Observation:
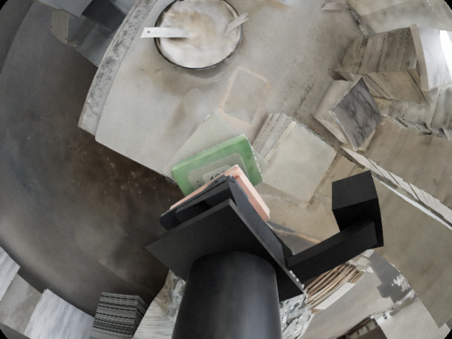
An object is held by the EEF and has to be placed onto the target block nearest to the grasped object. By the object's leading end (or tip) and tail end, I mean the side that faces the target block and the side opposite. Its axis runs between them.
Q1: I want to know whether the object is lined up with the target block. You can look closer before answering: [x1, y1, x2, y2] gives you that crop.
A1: [110, 60, 320, 270]
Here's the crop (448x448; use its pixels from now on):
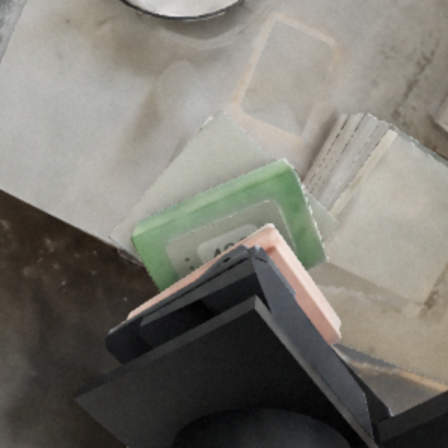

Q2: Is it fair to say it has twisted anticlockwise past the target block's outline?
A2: Yes

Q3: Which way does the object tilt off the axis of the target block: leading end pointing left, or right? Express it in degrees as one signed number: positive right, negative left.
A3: 6

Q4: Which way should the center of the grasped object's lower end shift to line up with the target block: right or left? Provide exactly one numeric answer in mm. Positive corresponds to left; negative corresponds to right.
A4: -6.0

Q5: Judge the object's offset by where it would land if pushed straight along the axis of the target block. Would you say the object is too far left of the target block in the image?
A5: Yes

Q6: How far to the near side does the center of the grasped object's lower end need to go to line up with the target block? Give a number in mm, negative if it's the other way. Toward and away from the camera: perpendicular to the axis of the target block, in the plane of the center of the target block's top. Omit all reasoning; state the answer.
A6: 32.1

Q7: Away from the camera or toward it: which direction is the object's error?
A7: Away from the camera.

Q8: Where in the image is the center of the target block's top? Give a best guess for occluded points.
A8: (232, 251)

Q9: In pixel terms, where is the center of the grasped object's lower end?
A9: (229, 311)

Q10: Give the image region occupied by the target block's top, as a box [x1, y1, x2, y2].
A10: [128, 167, 330, 324]

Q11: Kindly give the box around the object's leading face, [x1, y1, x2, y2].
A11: [129, 220, 331, 383]

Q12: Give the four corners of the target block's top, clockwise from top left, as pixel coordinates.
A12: (128, 238), (295, 167), (330, 262), (177, 324)

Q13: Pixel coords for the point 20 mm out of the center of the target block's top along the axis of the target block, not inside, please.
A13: (234, 267)

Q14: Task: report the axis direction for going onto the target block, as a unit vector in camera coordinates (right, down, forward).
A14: [-0.10, -0.35, 0.93]

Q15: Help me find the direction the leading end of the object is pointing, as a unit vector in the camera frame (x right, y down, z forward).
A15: [0.00, -0.35, 0.94]

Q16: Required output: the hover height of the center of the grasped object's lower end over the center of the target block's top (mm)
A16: 8.3 mm

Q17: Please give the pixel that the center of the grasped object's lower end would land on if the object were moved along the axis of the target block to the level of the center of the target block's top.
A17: (228, 304)
